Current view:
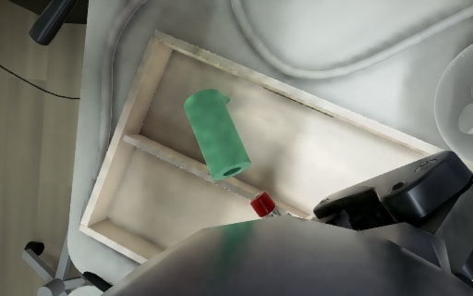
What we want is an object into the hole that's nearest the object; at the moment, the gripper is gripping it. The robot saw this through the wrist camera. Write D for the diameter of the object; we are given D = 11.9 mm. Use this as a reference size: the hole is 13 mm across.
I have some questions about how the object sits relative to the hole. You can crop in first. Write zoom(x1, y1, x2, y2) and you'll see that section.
zoom(180, 130, 290, 240)
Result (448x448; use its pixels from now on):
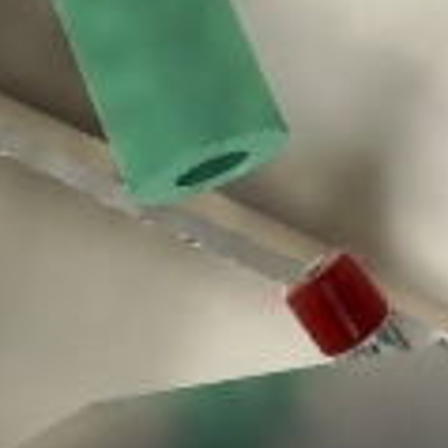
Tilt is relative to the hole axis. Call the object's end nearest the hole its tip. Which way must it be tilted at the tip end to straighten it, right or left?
right
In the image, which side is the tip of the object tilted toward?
Left
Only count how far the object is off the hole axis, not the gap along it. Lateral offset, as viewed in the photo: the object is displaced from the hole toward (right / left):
Right
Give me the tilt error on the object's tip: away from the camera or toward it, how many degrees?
Toward the camera, 16°
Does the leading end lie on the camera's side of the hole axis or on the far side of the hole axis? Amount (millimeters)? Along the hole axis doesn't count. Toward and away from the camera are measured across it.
Can't tell exactly from this view: somewhere between 24 mm to the camera's side and 12 mm to the camera's side. A closer look or another angle would help.
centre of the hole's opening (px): (211, 169)
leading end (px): (309, 266)
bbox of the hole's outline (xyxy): [174, 150, 249, 186]
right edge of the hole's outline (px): (249, 152)
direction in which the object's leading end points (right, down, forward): [-0.60, -0.80, 0.00]
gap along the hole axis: 23 mm
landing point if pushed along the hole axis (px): (248, 124)
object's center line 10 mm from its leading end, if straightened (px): (338, 333)
